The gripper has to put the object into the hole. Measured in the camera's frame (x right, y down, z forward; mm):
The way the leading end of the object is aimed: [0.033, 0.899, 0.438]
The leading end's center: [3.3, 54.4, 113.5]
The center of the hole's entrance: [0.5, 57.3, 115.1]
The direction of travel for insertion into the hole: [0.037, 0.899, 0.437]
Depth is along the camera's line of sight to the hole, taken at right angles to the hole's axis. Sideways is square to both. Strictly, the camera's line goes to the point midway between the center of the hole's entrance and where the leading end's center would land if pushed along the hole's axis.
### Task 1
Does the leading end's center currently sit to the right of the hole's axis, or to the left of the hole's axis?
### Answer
right

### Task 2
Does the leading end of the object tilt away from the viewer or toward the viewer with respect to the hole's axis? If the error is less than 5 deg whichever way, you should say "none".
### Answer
none

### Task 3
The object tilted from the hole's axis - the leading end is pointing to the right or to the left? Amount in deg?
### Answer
0 deg

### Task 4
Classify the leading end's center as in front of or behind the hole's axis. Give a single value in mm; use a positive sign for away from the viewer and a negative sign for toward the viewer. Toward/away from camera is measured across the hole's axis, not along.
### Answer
0
